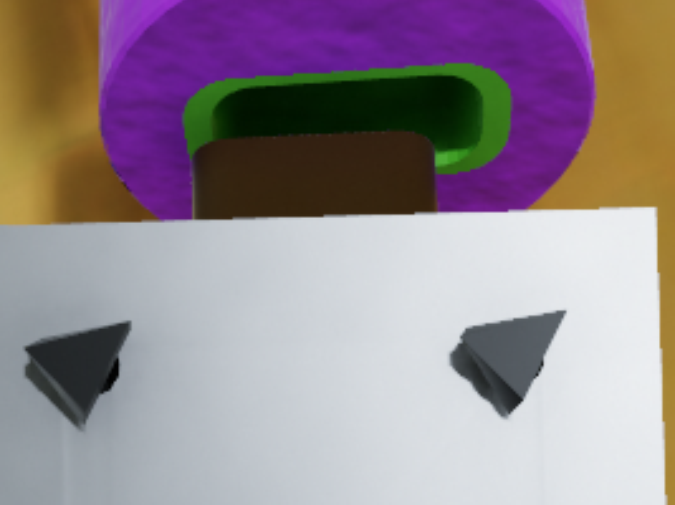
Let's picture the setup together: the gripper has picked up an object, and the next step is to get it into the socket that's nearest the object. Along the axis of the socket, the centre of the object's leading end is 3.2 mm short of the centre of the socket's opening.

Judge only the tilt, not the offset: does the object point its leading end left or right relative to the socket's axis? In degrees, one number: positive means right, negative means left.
1.3
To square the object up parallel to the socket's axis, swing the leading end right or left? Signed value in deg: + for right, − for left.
-1.3
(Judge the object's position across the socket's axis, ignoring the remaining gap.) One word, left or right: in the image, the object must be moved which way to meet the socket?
right
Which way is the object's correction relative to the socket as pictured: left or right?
Right
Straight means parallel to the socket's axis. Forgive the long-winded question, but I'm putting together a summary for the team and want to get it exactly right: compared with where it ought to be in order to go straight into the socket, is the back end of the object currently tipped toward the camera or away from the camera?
Away
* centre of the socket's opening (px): [347, 127]
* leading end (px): [313, 163]
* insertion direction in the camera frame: [-0.04, -0.90, 0.43]
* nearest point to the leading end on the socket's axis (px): [349, 153]
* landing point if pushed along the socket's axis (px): [312, 137]
